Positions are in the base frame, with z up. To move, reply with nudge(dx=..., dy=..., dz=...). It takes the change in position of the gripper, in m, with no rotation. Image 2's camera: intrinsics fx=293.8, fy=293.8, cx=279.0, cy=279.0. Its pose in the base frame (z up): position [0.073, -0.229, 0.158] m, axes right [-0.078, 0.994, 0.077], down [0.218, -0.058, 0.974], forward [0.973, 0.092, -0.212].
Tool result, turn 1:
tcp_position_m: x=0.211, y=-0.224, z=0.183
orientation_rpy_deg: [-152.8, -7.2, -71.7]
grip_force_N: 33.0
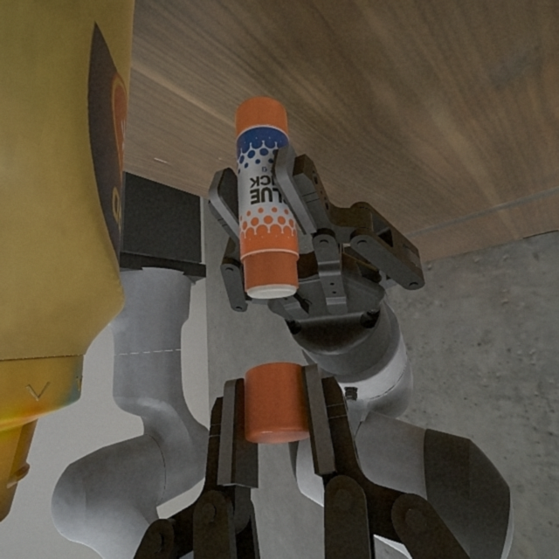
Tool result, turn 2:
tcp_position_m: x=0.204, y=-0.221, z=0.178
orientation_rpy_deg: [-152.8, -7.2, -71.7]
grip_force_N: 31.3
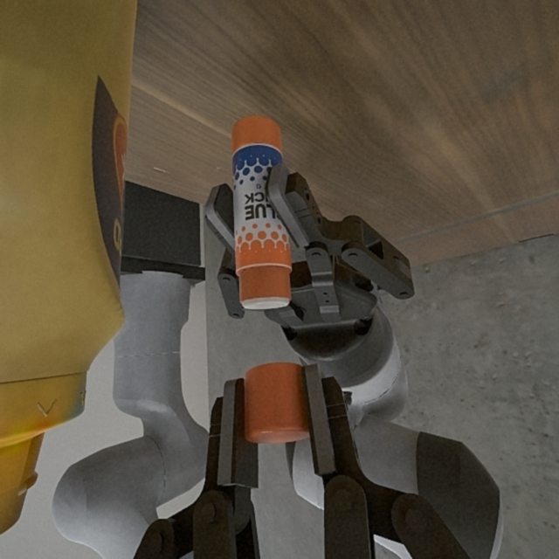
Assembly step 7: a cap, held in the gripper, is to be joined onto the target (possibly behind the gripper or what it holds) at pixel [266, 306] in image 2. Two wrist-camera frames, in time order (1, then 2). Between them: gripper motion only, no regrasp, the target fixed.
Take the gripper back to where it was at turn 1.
nudge(dx=0.007, dy=-0.003, dz=0.005)
